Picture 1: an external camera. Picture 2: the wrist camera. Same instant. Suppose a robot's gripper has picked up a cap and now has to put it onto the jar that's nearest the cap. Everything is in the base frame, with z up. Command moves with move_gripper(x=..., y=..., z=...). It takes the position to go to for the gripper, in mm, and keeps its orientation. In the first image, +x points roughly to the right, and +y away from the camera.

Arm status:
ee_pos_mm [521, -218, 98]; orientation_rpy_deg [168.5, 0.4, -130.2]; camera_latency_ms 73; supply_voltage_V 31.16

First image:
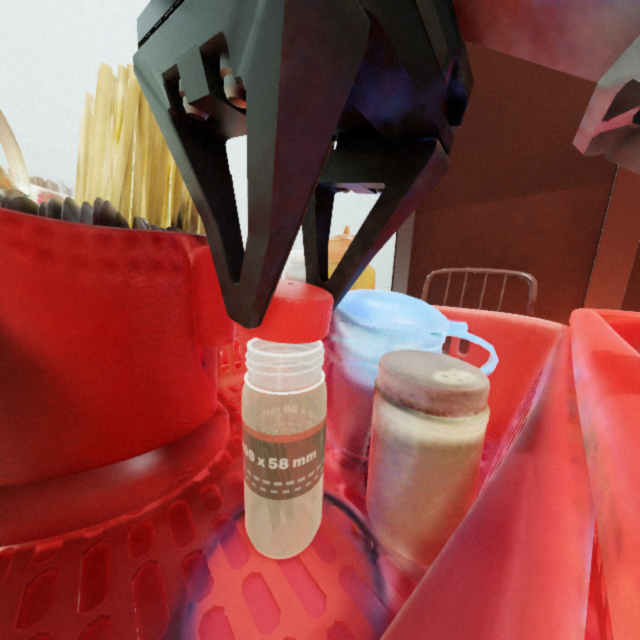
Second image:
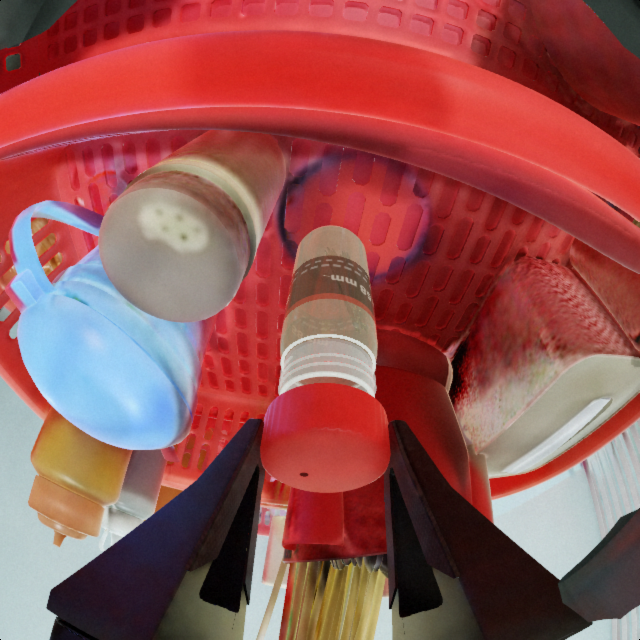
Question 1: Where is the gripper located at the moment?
[521, -218, 98]
